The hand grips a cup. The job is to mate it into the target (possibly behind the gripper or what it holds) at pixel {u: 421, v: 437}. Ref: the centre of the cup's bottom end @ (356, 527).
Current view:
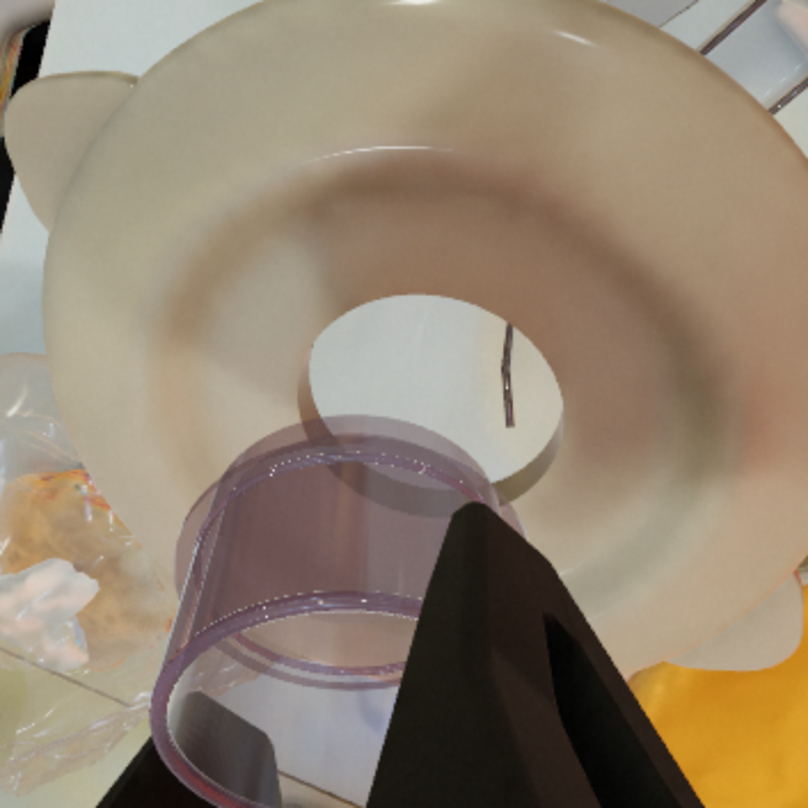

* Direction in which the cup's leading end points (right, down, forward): [-0.03, -0.50, 0.86]
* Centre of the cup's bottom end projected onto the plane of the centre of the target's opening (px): (385, 432)
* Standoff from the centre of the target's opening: 21.8 mm
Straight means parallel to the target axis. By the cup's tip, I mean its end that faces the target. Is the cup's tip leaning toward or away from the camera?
It's leaning toward the camera.
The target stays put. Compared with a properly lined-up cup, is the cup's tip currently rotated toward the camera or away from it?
The tip is rotated 2° toward the camera.
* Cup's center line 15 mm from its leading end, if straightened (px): (329, 613)
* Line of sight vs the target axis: 38°
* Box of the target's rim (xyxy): [149, 166, 717, 640]
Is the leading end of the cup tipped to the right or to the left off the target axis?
Left
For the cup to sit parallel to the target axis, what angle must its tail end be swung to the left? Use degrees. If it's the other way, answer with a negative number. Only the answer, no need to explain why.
11
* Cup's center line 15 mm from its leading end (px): (352, 620)
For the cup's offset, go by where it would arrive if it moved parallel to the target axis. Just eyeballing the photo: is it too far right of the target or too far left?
It's too far left.
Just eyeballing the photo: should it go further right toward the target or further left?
It should go further right.
